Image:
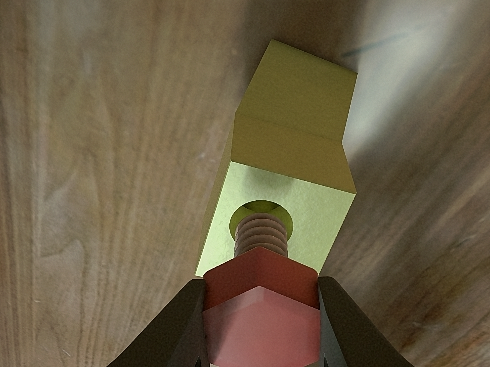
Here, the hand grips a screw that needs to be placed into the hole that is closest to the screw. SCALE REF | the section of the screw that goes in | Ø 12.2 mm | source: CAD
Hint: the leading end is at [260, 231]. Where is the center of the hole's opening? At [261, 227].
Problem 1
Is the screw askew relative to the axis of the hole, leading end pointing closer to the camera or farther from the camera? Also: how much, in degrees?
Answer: Closer, 1°
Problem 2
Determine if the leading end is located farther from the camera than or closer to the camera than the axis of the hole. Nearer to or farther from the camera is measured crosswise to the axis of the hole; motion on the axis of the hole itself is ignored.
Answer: Closer
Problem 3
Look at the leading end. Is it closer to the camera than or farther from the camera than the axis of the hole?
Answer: Closer
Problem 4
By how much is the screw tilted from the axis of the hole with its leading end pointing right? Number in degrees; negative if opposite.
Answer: 0
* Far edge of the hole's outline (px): [261, 252]
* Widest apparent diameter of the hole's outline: 64 px
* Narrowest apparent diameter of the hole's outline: 52 px
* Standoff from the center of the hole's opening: 9.8 mm
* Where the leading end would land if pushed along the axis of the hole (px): [260, 209]
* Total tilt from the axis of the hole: 1°
